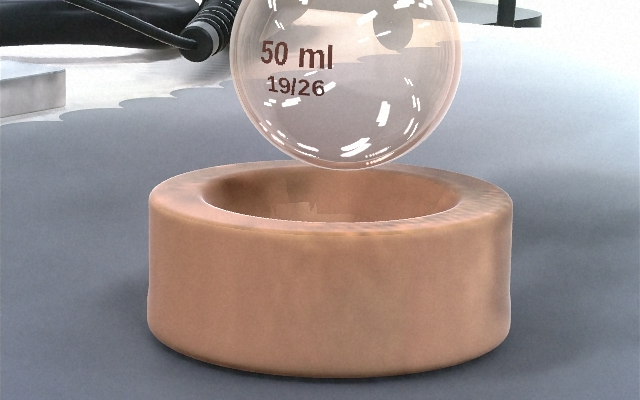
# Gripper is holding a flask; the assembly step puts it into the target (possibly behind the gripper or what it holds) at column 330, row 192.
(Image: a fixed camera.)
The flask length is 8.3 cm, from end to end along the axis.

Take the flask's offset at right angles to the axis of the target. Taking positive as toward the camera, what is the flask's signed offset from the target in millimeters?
-5.5 mm

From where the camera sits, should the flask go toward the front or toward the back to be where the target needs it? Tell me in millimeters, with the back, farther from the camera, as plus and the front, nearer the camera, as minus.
-5.5 mm

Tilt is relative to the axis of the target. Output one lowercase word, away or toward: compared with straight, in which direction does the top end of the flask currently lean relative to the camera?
toward

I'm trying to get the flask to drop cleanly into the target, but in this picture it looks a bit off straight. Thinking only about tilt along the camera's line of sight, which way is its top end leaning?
Toward the camera

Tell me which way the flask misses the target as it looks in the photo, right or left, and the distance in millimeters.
Right, 3.0 millimeters
